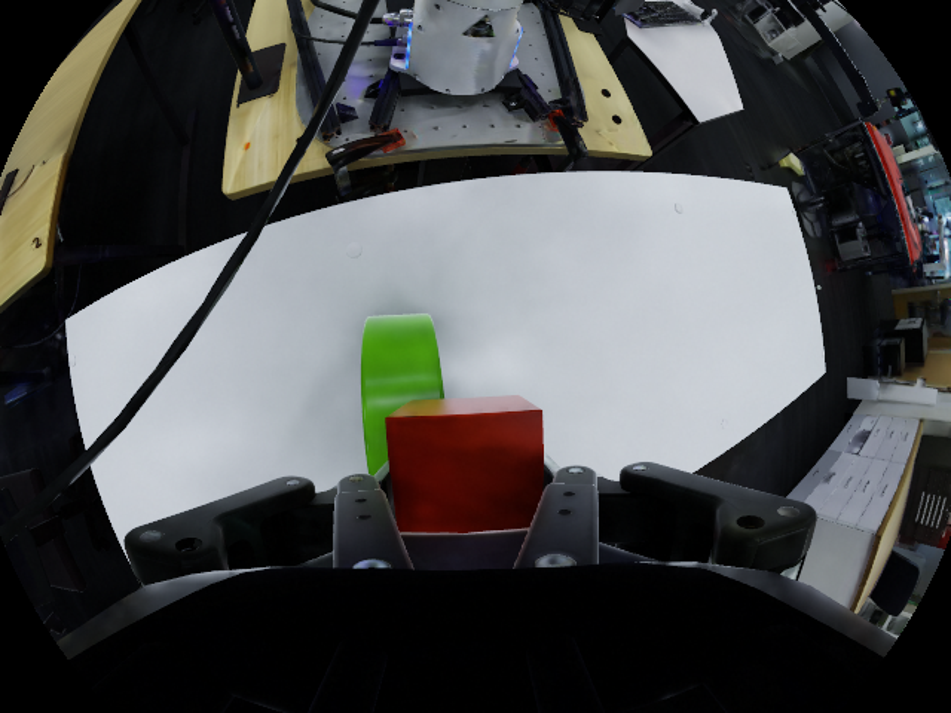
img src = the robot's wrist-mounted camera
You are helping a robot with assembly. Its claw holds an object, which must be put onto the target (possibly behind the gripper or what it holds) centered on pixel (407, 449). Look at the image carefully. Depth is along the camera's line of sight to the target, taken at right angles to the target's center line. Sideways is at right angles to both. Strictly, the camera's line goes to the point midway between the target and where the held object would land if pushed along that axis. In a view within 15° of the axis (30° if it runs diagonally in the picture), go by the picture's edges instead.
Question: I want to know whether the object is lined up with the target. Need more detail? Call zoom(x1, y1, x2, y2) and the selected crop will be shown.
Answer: zoom(310, 250, 650, 590)
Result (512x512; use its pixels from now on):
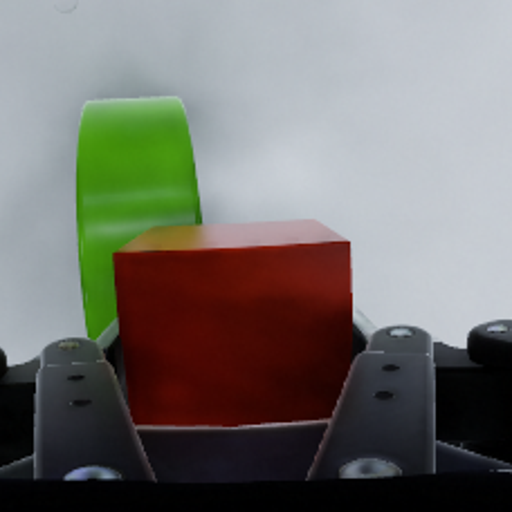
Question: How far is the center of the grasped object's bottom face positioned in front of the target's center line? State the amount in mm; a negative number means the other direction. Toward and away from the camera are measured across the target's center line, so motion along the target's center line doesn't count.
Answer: -10.0
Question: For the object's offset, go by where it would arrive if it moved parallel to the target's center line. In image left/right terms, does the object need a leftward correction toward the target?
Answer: Yes
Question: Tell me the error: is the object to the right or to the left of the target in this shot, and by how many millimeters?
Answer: To the right, 26.0 millimeters
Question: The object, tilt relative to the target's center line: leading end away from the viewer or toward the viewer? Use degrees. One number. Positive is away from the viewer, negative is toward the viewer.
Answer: 4
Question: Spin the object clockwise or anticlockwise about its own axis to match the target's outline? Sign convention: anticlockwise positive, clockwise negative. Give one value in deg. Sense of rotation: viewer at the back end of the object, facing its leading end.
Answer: 1
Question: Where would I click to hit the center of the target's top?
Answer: x=146, y=300
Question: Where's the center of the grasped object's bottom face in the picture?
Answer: x=237, y=303
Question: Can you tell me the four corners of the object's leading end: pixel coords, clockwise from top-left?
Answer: x=150, y=226, x=315, y=218, x=320, y=372, x=162, y=379
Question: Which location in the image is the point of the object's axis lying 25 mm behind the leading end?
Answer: x=236, y=326
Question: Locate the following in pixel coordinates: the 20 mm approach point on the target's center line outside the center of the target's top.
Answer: x=147, y=317
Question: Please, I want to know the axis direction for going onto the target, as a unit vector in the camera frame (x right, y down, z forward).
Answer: [-0.21, 0.01, 0.98]
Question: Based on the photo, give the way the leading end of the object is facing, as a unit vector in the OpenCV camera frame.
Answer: [-0.02, 0.02, 1.00]
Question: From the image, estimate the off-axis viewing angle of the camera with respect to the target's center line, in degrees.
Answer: 14
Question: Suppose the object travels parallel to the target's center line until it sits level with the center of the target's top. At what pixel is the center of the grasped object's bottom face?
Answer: x=233, y=298
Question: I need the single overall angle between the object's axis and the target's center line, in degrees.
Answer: 11
